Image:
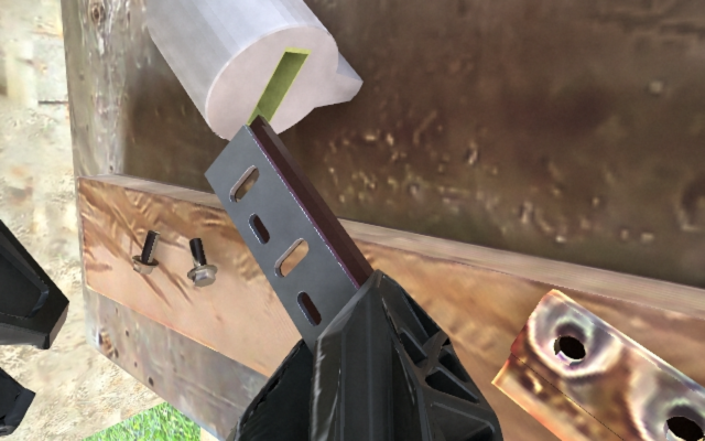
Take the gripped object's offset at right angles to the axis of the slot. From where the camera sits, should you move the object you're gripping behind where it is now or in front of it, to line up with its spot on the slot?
Behind
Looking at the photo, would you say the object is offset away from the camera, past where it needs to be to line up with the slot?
No
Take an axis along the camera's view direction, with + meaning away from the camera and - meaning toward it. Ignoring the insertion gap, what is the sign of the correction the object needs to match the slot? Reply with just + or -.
+
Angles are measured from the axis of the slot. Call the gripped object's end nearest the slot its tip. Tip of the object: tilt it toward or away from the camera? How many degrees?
Toward, 6°
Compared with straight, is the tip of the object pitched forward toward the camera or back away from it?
The tip is pitched back away from the camera.
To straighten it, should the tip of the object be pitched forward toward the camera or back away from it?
The tip should be pitched forward toward the camera.
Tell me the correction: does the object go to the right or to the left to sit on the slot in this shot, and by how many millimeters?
To the right, 19.3 millimeters
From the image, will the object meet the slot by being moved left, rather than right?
No
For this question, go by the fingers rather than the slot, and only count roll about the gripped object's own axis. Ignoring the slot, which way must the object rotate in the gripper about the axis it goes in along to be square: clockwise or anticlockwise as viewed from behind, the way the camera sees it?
anticlockwise
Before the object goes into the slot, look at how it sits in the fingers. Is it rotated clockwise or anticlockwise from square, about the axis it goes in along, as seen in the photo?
It's rotated clockwise from square.
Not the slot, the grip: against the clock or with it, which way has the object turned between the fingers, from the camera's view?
with
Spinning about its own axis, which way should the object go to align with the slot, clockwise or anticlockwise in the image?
It should go anticlockwise.
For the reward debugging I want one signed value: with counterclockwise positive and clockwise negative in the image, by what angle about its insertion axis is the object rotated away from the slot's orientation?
-16°
